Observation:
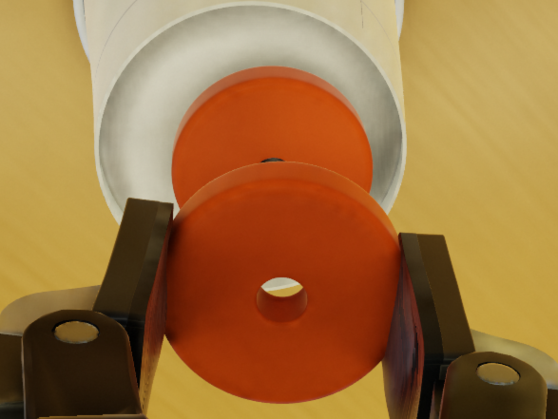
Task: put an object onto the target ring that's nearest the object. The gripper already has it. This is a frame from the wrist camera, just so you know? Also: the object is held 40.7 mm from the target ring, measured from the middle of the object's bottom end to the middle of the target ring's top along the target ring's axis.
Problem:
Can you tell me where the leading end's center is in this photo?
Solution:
(282, 270)
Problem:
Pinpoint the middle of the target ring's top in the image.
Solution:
(273, 177)
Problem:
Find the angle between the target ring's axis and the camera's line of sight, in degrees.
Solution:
23°
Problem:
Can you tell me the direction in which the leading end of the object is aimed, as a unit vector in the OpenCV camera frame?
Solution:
[-0.03, -0.45, 0.89]
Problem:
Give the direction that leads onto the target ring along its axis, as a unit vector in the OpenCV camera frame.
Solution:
[-0.09, -0.46, 0.89]
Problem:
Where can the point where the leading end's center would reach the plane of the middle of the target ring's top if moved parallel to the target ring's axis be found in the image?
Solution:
(270, 167)
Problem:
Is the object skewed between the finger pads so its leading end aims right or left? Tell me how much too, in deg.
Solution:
0°
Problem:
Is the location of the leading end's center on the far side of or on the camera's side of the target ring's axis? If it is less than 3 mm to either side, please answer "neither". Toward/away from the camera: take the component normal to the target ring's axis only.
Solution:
neither
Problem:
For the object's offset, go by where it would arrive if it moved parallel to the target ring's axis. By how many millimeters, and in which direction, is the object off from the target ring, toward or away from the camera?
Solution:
2.0 mm toward the camera
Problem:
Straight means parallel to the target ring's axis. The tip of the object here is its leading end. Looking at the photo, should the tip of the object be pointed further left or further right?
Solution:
It should be pointed further left.
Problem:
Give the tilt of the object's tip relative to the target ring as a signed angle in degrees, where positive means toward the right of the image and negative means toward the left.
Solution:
+3°
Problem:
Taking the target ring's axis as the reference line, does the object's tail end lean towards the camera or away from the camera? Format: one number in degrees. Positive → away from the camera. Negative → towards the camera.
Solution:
-1
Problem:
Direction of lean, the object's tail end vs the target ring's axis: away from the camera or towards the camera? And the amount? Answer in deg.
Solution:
Towards, 1°
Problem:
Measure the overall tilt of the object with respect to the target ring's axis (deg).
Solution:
4°
